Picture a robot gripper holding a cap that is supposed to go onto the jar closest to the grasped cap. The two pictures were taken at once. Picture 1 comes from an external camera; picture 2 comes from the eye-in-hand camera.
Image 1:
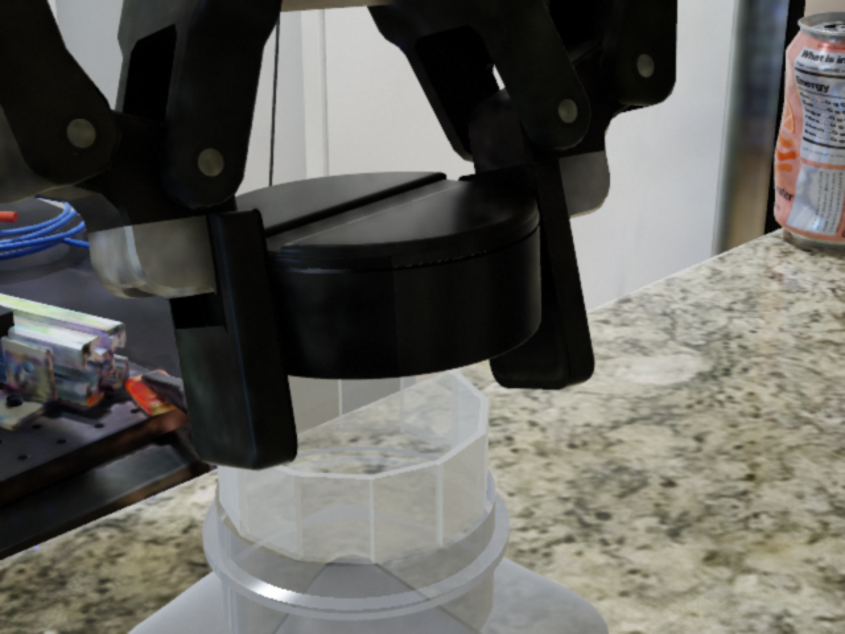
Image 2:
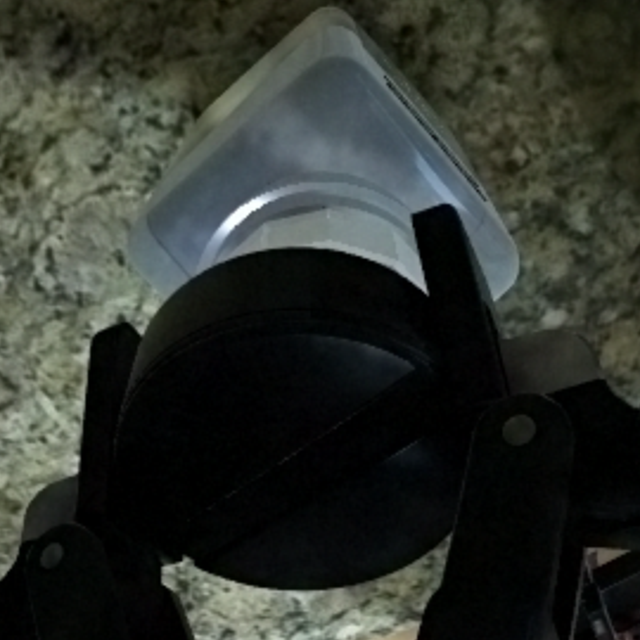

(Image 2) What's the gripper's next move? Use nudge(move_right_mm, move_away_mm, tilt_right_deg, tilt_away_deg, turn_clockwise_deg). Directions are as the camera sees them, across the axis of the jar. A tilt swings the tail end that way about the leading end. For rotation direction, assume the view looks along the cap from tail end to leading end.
nudge(3.9, 4.7, -2, -7, 0)
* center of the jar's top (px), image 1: (353, 410)
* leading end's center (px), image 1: (378, 326)
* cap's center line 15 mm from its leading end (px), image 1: (373, 237)
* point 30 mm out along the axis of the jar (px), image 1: (349, 245)
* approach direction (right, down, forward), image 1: [0.00, 0.92, 0.40]
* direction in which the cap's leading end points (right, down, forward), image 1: [0.05, 0.95, 0.30]
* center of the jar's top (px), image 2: (324, 362)
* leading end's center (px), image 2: (299, 390)
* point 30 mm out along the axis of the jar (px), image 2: (322, 462)
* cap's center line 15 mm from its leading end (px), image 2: (298, 455)
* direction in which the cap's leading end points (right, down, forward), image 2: [0.10, -0.61, 0.78]
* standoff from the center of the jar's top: 17.5 mm
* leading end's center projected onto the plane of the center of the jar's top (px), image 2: (302, 338)
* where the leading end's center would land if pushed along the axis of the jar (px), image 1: (380, 420)
